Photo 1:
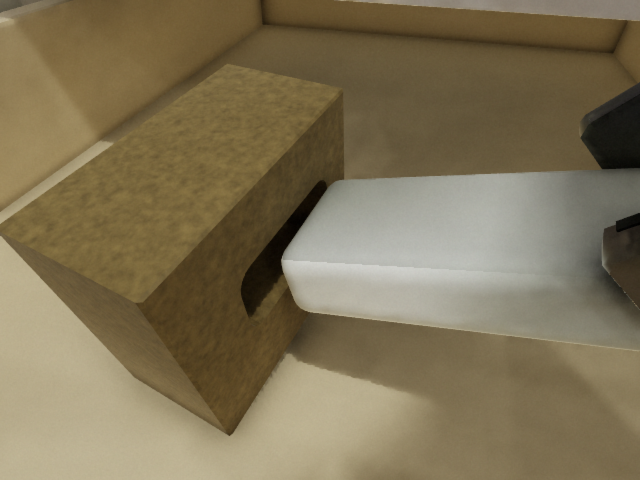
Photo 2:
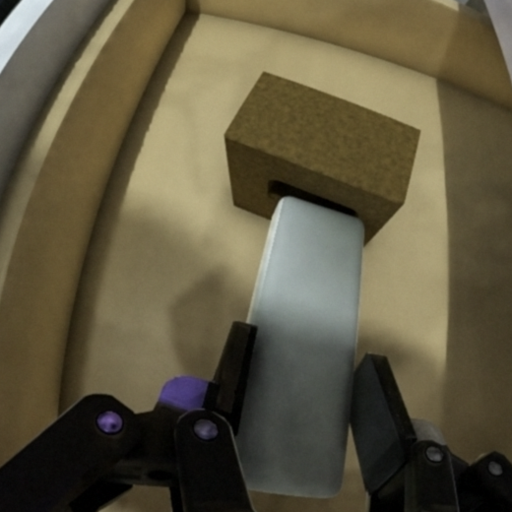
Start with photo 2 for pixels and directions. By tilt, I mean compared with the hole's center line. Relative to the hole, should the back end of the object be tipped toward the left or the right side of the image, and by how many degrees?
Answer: Toward the left side, 9.1 degrees

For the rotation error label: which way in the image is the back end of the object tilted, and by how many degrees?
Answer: Right, 9.1°

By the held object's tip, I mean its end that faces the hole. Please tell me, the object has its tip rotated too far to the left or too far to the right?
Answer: Too far to the left.

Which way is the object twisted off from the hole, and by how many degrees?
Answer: Clockwise, 7.4°

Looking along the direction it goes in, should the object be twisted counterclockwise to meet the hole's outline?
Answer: Yes.

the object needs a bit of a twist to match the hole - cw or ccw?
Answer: ccw

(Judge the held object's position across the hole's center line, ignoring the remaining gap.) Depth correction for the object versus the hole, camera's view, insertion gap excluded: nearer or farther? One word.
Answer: farther

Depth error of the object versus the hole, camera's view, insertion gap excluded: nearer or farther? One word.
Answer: nearer

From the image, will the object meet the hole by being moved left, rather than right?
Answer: Yes

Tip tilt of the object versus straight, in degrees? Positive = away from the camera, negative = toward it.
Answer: +15.3°

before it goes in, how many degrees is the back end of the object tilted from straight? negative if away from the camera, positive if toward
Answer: +15.3°
